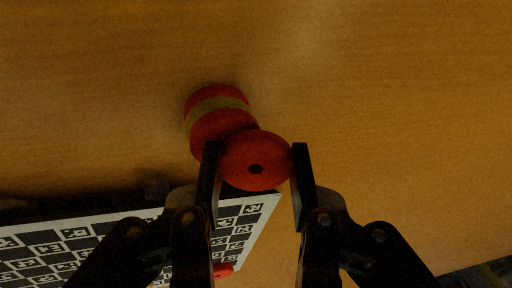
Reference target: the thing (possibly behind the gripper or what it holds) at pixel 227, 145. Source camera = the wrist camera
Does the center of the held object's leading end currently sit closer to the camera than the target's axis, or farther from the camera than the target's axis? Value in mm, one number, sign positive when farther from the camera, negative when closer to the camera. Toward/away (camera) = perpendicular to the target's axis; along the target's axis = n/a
5
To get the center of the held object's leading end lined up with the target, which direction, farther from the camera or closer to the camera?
closer
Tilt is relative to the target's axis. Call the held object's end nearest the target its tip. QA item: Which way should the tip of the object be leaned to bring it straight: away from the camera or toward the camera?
The tip should be leaned 8° toward the camera.
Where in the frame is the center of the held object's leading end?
(255, 155)
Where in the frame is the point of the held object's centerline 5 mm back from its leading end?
(255, 162)
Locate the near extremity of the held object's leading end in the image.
(249, 128)
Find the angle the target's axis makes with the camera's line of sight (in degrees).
50°
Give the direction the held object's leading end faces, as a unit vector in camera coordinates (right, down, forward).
[0.00, -0.69, 0.72]
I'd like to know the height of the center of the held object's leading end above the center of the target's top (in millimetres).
8 mm
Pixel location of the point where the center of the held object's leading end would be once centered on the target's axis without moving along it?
(230, 156)
